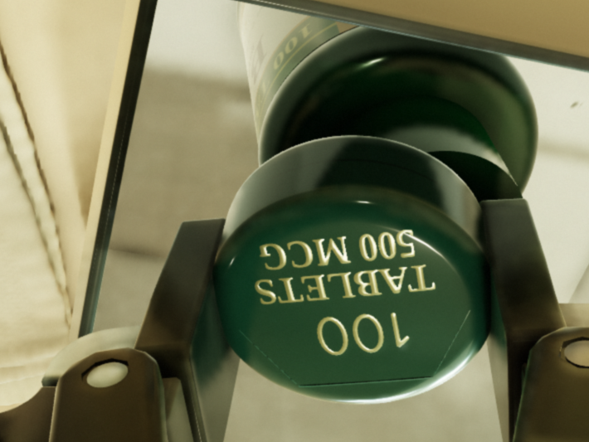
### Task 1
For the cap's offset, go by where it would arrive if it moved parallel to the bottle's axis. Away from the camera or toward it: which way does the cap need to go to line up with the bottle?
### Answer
away
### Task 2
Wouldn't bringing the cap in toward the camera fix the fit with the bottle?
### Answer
No
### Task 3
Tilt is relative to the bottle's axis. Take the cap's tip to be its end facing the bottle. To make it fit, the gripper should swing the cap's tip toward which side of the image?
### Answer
Left
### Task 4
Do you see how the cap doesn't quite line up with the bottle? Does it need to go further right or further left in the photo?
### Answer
It needs to go further right.
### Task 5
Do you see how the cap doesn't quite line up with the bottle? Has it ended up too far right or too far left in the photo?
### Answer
It's ended up too far left.
